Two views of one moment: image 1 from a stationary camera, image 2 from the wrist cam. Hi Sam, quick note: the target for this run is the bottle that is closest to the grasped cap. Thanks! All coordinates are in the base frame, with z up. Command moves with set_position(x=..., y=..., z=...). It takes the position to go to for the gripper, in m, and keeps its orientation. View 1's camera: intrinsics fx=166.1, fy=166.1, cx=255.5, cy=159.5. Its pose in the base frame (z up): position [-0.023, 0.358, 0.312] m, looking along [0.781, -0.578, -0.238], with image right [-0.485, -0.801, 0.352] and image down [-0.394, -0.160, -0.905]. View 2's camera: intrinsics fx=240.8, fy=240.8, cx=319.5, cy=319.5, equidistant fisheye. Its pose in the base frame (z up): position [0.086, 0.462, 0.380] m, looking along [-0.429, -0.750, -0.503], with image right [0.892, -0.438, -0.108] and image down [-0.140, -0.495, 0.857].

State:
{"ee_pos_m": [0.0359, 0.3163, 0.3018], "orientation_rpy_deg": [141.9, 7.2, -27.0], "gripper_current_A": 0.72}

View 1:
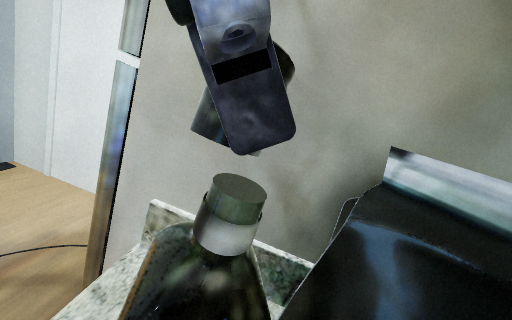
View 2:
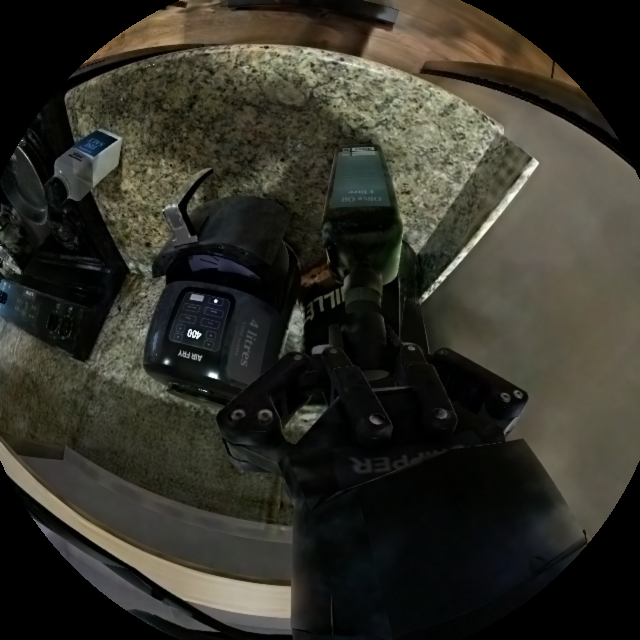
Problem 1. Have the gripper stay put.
set_position(x=0.0359, y=0.3163, z=0.3018)
